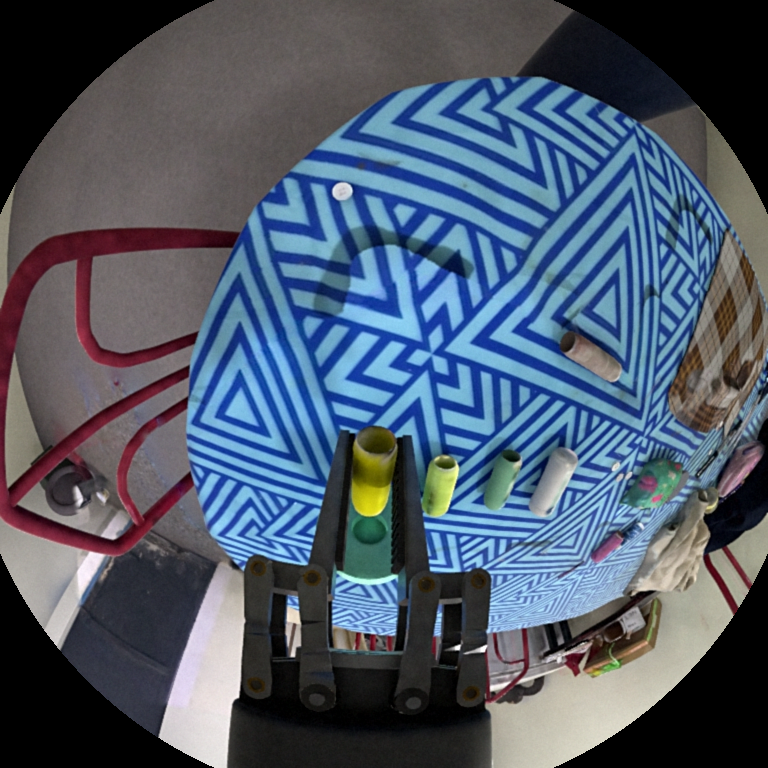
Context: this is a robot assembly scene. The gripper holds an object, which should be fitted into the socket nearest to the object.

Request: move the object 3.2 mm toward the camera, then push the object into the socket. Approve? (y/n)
No. Swing the object's tail end 3° left and 5° toward the camera, pivoting on its leading end. Then make that move, and slide it straight in.
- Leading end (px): (368,503)
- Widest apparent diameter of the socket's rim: 36 px
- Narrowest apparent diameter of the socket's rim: 32 px
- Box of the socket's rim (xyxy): [351, 512, 387, 544]
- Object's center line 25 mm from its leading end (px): (371,480)
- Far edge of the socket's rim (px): (369,511)
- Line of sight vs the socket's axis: 20°
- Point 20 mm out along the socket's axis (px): (369,517)
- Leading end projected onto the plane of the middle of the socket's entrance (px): (369,523)
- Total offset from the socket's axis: 3.2 mm
